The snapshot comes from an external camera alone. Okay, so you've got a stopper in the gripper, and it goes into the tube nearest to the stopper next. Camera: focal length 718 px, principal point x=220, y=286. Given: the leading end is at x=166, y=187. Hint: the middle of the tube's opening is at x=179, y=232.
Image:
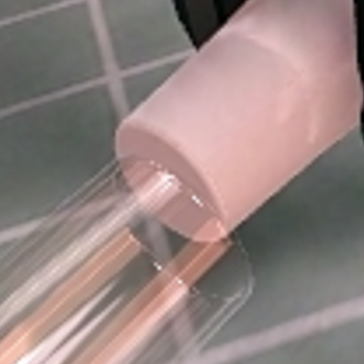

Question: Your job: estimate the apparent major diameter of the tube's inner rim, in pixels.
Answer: 173 px

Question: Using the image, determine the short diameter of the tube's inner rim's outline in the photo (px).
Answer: 71 px

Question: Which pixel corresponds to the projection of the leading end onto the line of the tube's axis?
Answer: x=194, y=218

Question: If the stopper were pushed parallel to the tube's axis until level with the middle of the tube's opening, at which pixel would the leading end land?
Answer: x=151, y=201

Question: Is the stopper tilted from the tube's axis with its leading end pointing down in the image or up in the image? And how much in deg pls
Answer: 0 degrees

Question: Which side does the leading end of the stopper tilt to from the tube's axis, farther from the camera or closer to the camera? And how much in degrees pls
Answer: 0 degrees
